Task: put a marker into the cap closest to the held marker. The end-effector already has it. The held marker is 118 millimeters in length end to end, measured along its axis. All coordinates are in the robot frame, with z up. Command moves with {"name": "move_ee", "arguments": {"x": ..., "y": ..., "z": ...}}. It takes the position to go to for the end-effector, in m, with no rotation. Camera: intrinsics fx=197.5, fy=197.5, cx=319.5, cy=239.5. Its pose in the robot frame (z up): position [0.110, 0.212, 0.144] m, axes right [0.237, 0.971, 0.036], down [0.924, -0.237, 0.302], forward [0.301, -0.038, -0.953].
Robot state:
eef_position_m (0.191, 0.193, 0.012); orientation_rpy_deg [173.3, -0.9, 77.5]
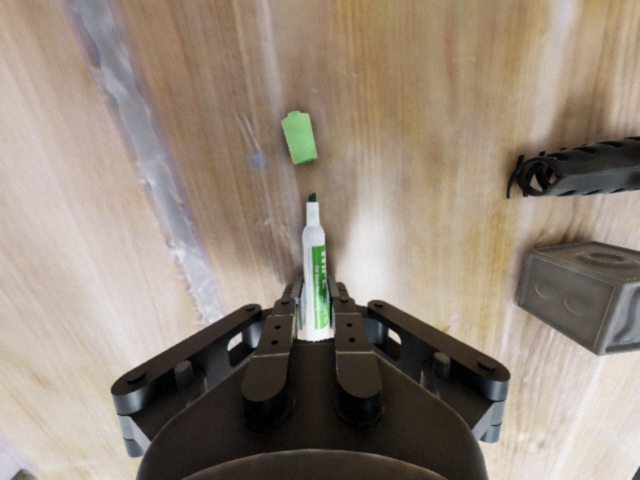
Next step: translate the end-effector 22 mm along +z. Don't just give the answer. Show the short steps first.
Now at (0.191, 0.193, 0.012)
Move by (0.000, 0.000, 0.022)
x: 0.191 + 0.000 = 0.191
y: 0.193 + 0.000 = 0.193
z: 0.012 + 0.022 = 0.034
=> {"name": "move_ee", "arguments": {"x": 0.191, "y": 0.193, "z": 0.034}}
